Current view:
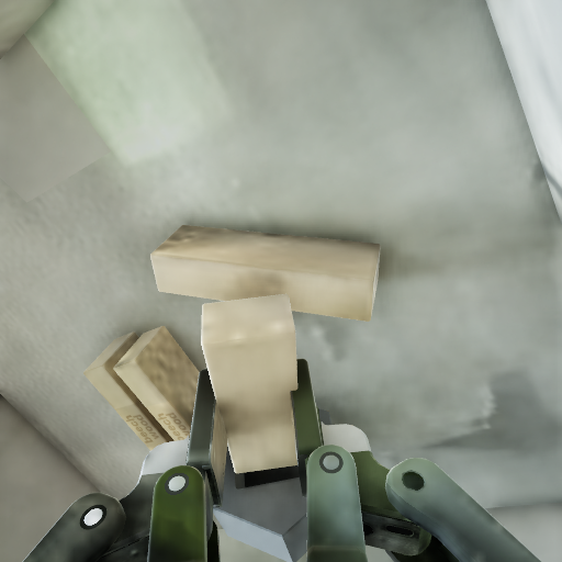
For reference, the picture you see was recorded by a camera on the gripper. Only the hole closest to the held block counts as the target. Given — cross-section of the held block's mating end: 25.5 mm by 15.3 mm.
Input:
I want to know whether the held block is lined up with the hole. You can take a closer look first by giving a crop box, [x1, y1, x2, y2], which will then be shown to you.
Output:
[130, 230, 410, 510]
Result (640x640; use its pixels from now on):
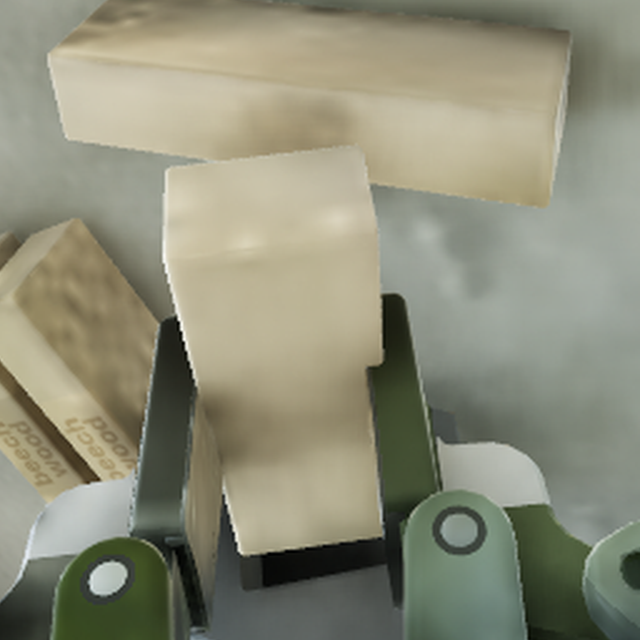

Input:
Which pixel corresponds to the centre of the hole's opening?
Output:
(326, 514)

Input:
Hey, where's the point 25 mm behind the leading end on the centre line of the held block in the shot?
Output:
(295, 425)

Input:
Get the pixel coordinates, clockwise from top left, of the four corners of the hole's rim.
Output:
(235, 475), (404, 442), (426, 556), (240, 592)

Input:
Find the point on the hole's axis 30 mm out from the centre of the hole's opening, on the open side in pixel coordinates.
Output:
(294, 418)

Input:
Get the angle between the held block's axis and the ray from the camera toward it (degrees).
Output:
27.0

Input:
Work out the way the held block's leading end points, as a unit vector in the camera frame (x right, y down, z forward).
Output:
[0.07, 0.74, 0.67]

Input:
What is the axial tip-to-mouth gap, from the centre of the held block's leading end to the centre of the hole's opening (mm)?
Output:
2.2

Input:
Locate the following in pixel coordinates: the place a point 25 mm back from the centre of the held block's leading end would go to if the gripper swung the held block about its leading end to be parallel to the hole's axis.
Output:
(283, 424)

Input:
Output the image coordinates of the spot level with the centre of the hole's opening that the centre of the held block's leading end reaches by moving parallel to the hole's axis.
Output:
(313, 510)

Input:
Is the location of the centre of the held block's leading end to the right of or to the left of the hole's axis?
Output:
Left

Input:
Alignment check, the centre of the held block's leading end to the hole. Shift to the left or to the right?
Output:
Right

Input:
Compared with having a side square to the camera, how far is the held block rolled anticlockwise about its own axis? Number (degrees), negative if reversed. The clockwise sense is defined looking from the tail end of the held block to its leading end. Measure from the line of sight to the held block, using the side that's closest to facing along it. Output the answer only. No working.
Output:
-6.0

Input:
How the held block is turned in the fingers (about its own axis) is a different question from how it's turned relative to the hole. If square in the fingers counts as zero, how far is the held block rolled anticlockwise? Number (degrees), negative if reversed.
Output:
1.5

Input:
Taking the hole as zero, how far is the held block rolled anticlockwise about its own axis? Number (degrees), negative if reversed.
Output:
-1.2

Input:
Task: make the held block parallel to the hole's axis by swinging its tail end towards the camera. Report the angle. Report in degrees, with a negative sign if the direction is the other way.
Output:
-2.1

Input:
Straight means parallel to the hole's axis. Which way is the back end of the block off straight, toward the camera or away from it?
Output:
Toward the camera, by 2.1°.

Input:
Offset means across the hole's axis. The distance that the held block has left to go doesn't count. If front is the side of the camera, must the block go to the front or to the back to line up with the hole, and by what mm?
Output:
To the front, 1.6 mm.

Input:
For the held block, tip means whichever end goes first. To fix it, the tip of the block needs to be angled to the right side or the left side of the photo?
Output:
It needs to be angled to the right side.

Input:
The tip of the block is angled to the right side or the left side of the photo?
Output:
It is angled to the left side.
